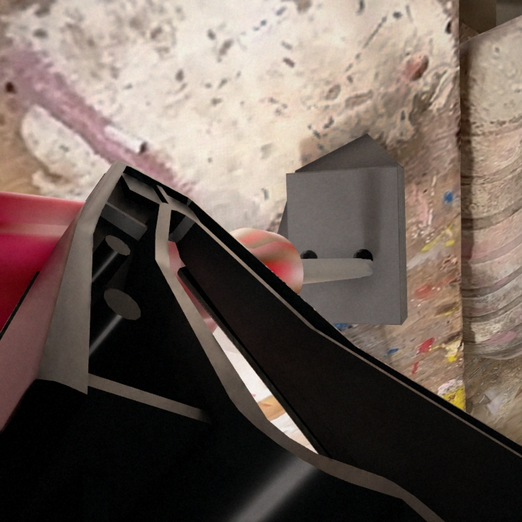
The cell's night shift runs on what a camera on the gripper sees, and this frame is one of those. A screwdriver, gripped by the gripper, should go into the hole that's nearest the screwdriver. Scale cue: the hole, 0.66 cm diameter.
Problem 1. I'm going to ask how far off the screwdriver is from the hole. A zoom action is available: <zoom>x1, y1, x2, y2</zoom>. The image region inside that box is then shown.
<zoom>320, 220, 420, 320</zoom>
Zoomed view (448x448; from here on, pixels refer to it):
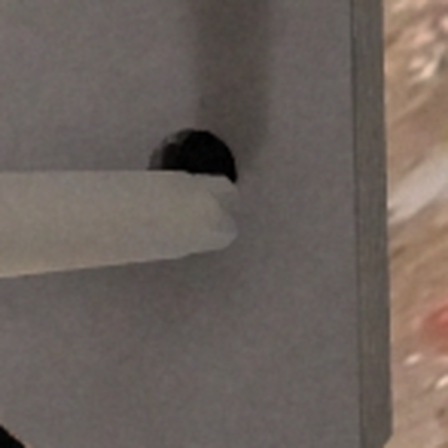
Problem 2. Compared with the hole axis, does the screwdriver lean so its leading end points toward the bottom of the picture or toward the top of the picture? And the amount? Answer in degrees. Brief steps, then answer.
Leading end at (219, 211)
30 mm back along its center line: (75, 219)
If it were straight, that would be at (124, 254)
The difference has a component of 32.5 px toward the top of the picture
At about 16.19 px/mm, that's 32.5 / 16.19 = 2.0 mm
Its back end leans asin(2.0 / 30) = 4° that way, so its leading end points toward the bottom of the picture
So: down, 4 degrees
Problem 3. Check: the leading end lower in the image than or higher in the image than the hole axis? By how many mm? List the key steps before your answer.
Leading end at (219, 211), hole at (191, 173)
Gap along the axis ≈ 2.6 mm
Pushed straight in, it lands at (226, 208)
Its miss has a component of 33.3 px toward the bottom of the picture
Scale that way ≈ 13.65 px/mm
Offset = 33.3 / 13.65 = 2.4 mm
So: lower, 2.4 mm
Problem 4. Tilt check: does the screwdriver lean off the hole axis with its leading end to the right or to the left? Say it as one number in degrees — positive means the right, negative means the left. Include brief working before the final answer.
Leading end at (219, 211)
30 mm back along its center line: (75, 219)
If it were straight, that would be at (124, 254)
The difference has a component of 50.0 px to the left
At about 16.0 px/mm, that's 50.0 / 16.0 = 3.1 mm
Its back end leans asin(3.1 / 30) = 6° that way, so its leading end points to the right
So: 6
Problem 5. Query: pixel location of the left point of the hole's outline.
(147, 172)
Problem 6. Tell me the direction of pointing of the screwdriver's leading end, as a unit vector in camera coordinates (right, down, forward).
[0.46, -0.01, 0.89]
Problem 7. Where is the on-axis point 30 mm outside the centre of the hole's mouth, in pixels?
(94, 209)
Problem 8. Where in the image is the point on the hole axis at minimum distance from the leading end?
(184, 176)
